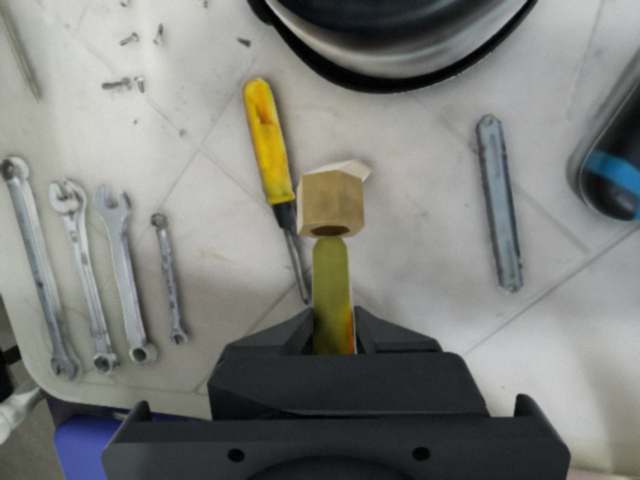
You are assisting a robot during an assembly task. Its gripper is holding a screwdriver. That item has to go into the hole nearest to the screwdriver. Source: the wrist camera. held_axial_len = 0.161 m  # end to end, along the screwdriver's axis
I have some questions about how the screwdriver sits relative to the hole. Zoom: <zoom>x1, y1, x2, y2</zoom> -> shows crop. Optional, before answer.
<zoom>210, 190, 420, 400</zoom>
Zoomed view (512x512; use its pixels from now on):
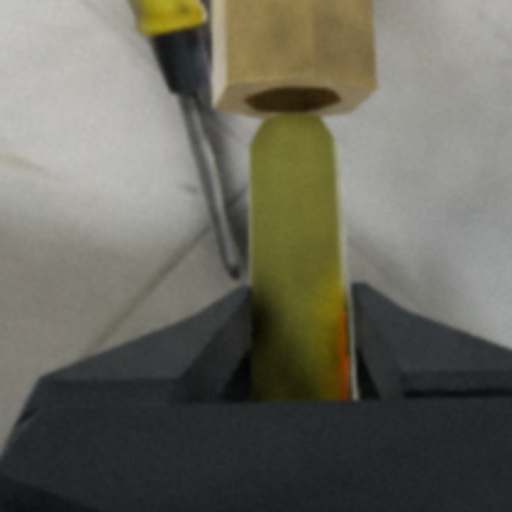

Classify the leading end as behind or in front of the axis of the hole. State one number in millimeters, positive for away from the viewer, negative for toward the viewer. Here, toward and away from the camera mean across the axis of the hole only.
-2.5

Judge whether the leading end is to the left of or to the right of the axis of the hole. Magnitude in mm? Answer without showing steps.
0.0 mm

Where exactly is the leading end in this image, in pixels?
(293, 119)

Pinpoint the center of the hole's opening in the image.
(292, 100)

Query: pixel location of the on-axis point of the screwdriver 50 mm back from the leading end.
(299, 359)

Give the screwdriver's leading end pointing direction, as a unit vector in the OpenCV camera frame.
[-0.02, -0.94, 0.33]

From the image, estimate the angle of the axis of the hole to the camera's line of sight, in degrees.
74°

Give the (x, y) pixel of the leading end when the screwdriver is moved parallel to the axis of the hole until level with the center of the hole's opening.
(292, 96)
